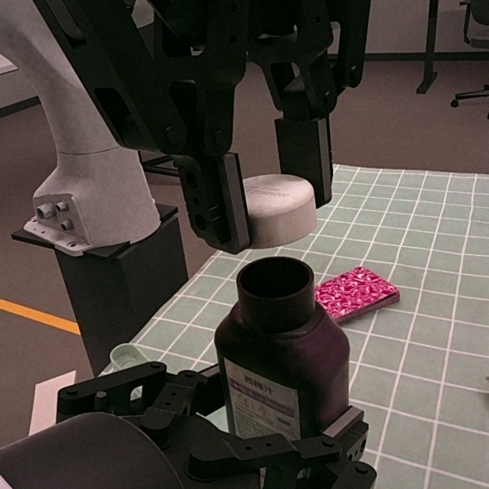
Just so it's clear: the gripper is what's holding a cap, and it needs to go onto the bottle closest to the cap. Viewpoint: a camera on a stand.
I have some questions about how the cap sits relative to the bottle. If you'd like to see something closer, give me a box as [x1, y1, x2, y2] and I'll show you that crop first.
[190, 160, 360, 330]
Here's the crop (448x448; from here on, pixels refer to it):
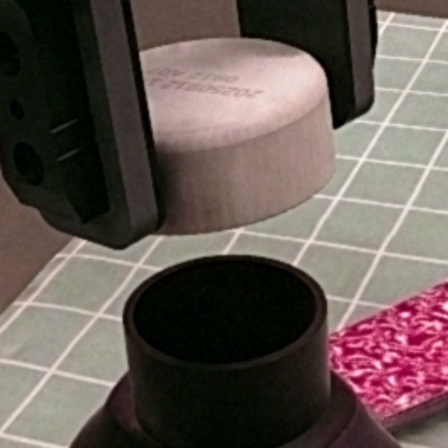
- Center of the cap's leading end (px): [204, 175]
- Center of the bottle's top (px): [223, 307]
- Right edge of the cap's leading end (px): [336, 157]
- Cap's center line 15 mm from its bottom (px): [191, 87]
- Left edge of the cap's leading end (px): [75, 193]
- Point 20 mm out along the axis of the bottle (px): [216, 203]
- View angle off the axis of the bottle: 57 deg
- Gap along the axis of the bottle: 25.8 mm
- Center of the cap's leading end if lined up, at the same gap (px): [213, 172]
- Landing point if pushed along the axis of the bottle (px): [215, 311]

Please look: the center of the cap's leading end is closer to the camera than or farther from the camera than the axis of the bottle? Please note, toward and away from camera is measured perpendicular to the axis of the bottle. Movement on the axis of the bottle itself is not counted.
Closer

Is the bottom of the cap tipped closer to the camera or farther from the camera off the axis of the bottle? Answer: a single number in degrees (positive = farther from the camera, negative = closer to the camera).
-3

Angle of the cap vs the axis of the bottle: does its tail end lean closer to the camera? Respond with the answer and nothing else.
No

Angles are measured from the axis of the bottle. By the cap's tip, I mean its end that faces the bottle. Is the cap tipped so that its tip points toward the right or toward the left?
Its tip points toward the right.

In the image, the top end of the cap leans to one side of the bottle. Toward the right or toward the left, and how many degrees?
Toward the left, 4°
